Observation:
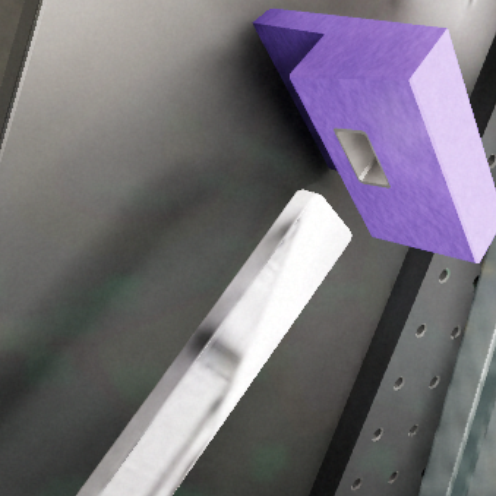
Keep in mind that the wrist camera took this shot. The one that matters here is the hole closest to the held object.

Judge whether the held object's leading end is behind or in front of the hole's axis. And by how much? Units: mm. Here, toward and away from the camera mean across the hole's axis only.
0.1 mm behind
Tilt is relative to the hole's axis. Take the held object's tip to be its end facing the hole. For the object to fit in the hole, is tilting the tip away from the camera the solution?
Yes
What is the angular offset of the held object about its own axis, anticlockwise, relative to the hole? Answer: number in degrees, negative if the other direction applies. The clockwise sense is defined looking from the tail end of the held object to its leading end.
8.4
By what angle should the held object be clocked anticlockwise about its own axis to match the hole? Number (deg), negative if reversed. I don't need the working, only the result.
-8.4
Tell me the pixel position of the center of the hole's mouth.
(362,158)
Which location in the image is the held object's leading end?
(328,208)
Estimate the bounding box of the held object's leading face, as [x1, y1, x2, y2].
[299, 185, 356, 231]
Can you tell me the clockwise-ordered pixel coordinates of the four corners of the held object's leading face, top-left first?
(299,185), (319,191), (356,231), (336,223)
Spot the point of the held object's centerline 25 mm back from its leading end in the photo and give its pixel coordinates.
(265,295)
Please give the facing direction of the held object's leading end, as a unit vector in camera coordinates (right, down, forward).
[0.59, -0.79, 0.19]
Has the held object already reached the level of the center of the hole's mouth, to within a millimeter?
No
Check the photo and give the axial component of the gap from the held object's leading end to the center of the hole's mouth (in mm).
16.4
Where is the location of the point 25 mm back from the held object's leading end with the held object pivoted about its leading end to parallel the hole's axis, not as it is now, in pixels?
(267,292)
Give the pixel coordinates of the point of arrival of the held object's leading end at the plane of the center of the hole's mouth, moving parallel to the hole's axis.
(363,160)
